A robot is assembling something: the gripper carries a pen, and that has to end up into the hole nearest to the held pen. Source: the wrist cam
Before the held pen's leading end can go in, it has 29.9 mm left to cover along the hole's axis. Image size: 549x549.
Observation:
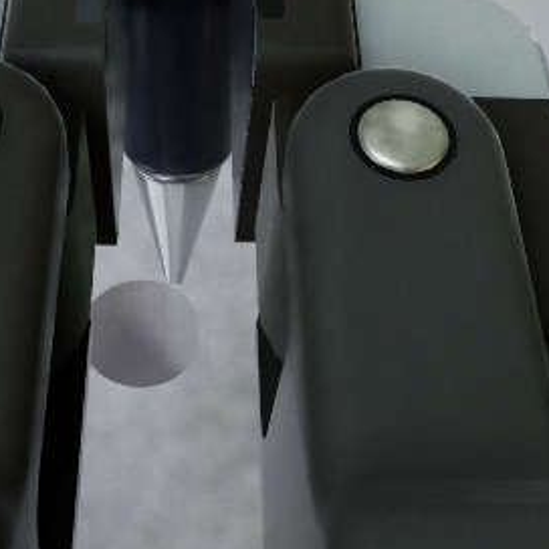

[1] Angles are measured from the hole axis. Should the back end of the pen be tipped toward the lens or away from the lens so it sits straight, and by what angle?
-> Toward the lens, 16.1°
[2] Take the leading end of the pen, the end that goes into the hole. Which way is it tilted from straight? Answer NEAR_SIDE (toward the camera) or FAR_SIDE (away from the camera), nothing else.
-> NEAR_SIDE
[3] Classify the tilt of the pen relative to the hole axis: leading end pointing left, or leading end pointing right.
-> Left
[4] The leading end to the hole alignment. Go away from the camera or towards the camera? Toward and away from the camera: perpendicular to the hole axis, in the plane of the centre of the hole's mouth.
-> Away
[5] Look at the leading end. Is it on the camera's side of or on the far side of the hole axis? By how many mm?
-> Camera's side, 9.3 mm
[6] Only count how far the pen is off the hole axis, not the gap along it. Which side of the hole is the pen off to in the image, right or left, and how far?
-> Right, 4.6 mm
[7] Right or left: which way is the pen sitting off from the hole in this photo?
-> right
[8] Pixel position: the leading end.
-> (174, 281)
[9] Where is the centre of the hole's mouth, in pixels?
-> (141, 331)
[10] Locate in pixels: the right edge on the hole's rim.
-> (202, 329)
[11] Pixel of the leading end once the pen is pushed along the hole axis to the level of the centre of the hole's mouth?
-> (174, 387)
